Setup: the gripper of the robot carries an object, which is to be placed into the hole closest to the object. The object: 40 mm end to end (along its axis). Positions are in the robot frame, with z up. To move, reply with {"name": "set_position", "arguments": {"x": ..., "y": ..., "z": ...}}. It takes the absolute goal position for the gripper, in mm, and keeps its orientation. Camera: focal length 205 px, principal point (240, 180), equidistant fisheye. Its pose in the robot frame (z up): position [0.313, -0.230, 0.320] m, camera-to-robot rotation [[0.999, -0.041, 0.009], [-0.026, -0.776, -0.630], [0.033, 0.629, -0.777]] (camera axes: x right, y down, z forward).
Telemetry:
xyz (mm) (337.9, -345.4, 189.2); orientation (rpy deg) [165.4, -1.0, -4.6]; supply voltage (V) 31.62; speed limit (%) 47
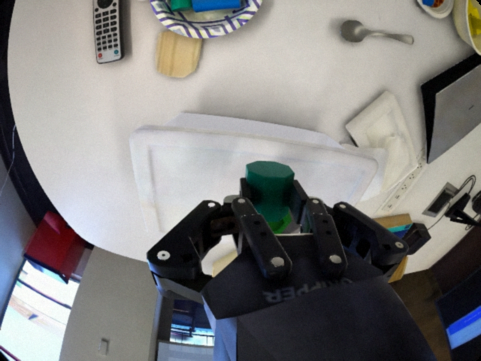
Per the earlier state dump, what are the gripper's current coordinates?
(337.9, -345.4, 189.2)

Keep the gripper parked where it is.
{"name": "set_position", "arguments": {"x": 337.9, "y": -345.4, "z": 189.2}}
